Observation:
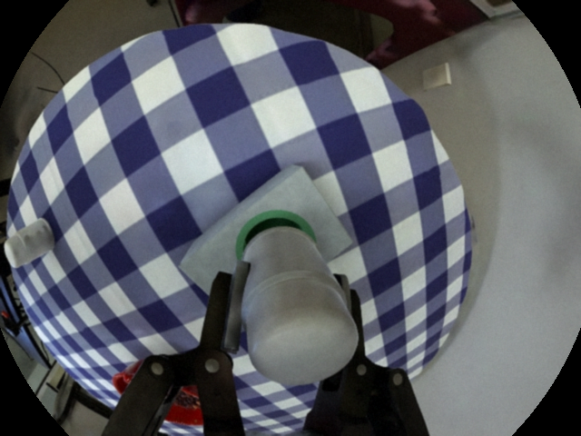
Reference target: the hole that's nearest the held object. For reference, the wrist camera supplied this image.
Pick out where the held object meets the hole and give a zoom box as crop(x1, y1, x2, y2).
crop(110, 110, 430, 430)
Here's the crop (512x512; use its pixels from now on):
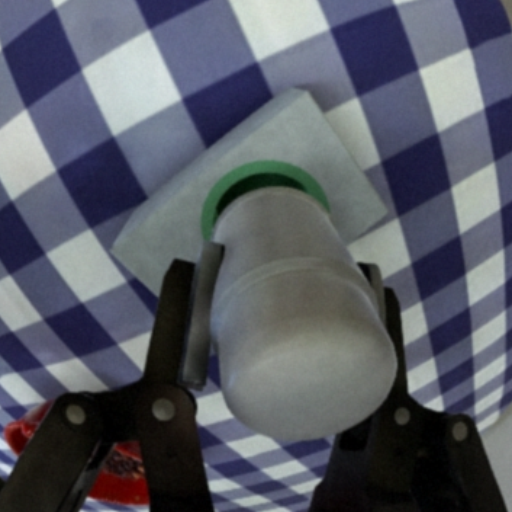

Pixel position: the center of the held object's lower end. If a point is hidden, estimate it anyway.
(274, 248)

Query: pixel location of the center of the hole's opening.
(266, 224)

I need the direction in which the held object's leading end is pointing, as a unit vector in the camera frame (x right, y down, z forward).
[-0.14, -0.19, 0.97]

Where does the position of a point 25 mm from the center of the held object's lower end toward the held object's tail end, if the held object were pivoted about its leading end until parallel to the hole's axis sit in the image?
(286, 290)

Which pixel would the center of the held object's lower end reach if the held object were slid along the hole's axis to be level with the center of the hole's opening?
(266, 217)

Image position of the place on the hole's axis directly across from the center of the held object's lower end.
(275, 256)

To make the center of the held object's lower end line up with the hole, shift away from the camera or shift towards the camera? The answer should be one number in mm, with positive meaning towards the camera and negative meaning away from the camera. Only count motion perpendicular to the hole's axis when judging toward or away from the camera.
-3.3

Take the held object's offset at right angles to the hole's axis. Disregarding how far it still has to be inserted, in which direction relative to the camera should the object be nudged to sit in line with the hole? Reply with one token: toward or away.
away

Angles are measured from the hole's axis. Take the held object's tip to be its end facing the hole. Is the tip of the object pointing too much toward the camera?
No
